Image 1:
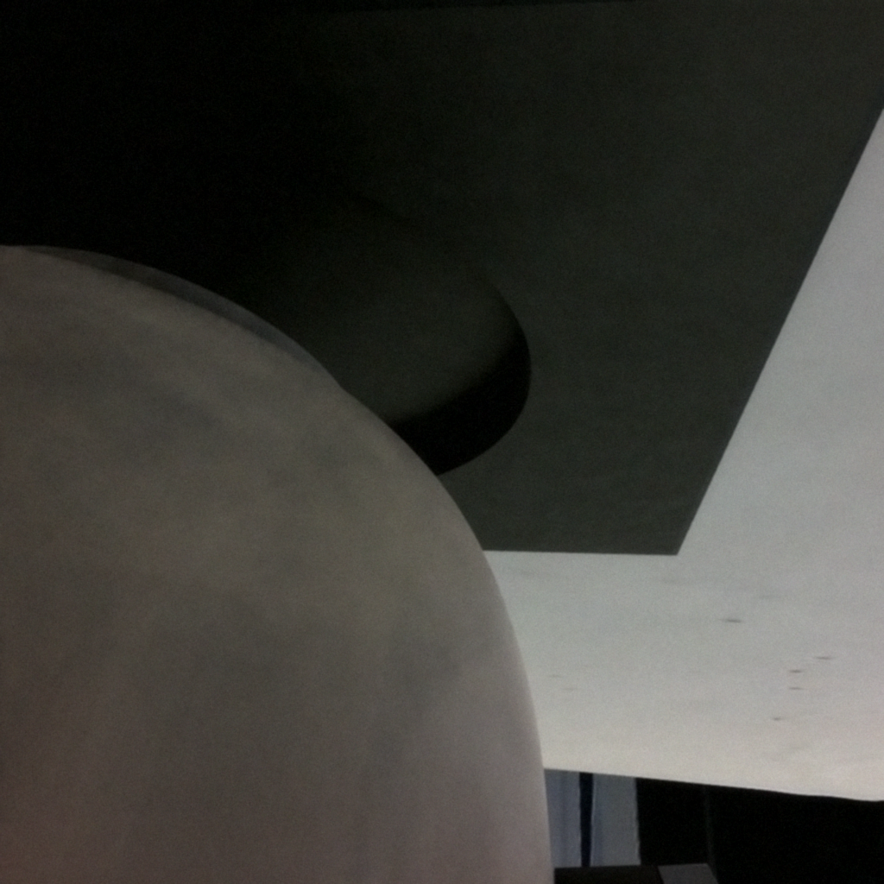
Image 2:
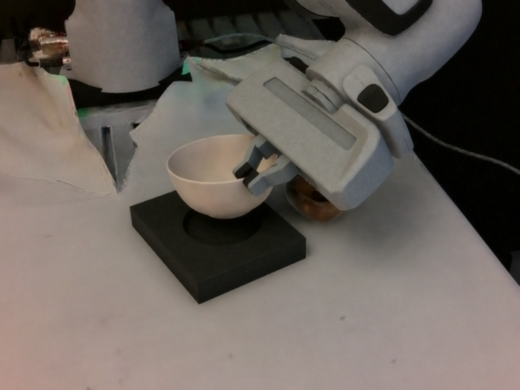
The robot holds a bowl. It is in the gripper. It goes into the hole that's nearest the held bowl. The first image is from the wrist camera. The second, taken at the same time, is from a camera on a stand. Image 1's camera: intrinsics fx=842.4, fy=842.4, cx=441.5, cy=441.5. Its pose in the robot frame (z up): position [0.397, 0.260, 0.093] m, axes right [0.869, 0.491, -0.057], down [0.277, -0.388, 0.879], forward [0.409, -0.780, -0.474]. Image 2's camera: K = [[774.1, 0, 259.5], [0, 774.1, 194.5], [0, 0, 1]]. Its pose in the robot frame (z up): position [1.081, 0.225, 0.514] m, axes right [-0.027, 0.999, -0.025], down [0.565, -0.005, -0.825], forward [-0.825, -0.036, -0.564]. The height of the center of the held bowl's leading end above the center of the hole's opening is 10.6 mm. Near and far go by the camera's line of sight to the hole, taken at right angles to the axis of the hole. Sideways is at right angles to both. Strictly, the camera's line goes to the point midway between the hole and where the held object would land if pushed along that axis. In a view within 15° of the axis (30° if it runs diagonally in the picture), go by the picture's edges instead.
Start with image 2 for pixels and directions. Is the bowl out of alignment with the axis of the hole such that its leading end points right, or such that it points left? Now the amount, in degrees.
2.9° right

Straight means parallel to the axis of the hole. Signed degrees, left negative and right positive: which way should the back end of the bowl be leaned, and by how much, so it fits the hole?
+2.9°
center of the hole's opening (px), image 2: (222, 221)
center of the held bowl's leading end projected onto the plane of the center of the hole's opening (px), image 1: (174, 322)
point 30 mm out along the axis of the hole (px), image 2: (220, 197)

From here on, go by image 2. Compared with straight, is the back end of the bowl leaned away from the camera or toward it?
Away from the camera
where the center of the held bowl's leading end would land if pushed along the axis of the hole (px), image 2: (229, 214)
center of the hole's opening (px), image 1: (241, 372)
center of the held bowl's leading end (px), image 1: (156, 390)

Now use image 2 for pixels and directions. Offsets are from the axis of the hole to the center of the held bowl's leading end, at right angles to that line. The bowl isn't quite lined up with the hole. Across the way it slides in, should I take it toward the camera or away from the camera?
toward

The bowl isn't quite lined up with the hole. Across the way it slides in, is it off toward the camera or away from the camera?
away
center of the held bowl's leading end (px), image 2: (228, 206)
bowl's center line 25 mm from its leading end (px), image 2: (226, 185)
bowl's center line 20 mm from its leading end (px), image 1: (96, 533)
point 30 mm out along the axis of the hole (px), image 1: (202, 568)

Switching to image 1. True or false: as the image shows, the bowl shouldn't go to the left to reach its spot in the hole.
True
